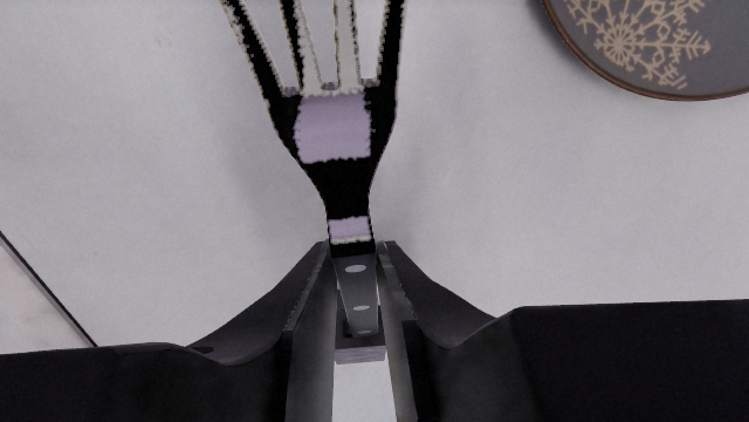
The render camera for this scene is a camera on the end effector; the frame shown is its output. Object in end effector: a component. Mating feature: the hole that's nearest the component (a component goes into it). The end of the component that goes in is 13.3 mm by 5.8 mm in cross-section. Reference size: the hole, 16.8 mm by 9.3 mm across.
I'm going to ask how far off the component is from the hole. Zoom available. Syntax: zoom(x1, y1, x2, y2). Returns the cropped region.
zoom(310, 260, 430, 380)
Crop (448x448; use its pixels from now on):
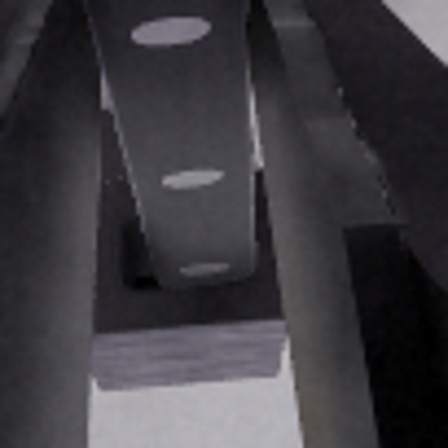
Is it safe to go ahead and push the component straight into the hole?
Not yet. Turn the component 2° clockwise, as seen from its tail end. Move the component 3.2 mm left and 2.2 mm up in the image. Then push it straight in.
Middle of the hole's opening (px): [181, 250]
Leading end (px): [205, 266]
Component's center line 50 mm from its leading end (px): [193, 172]
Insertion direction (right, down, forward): [0.00, 0.43, 0.90]
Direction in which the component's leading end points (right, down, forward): [0.01, 0.43, 0.90]
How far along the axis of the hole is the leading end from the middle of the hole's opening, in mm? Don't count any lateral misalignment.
Unclear when looking along the axis: about 0 to 19 mm. A look from the side would help.
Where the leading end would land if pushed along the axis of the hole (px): [205, 266]
